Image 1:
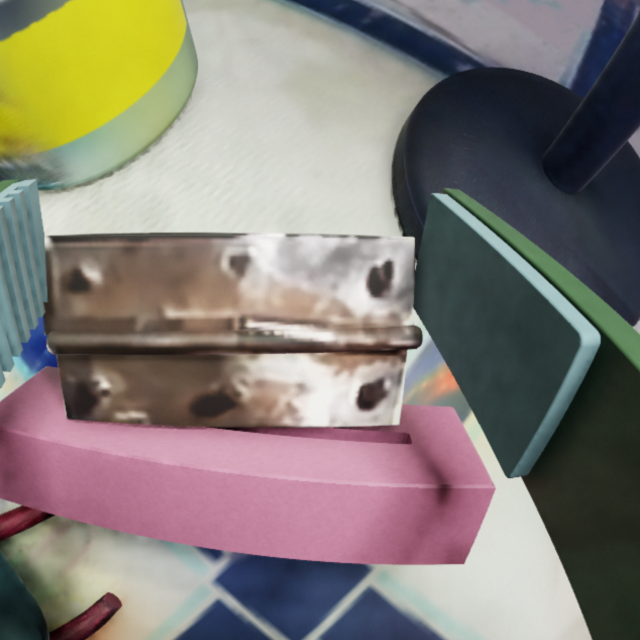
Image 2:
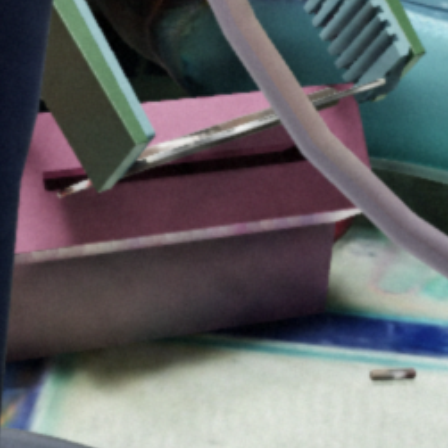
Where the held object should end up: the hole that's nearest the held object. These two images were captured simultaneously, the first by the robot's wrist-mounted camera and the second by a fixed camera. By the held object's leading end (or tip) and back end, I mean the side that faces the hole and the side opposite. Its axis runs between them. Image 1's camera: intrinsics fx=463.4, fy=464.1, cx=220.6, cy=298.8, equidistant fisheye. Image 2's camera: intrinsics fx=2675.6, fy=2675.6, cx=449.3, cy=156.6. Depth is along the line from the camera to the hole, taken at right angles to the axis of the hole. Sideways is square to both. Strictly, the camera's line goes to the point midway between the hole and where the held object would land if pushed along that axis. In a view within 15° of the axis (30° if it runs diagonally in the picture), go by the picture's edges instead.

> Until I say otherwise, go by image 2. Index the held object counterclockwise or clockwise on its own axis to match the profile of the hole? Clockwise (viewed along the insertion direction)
Clockwise
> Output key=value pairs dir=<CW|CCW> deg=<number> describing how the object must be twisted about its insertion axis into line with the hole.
dir=CW deg=10
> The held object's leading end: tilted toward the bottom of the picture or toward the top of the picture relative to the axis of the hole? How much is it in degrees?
Up, 1°
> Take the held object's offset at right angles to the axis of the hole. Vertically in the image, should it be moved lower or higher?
Lower
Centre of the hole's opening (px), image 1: (235, 424)
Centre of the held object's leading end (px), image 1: (234, 427)
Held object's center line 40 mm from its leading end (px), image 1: (242, 229)
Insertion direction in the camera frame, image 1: [-0.03, 0.96, 0.26]
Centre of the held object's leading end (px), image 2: (179, 154)
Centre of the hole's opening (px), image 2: (180, 166)
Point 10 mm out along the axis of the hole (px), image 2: (200, 157)
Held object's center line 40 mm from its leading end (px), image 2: (263, 120)
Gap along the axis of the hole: 1 mm
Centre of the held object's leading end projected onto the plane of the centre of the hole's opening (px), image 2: (178, 155)
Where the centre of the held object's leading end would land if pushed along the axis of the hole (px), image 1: (234, 430)
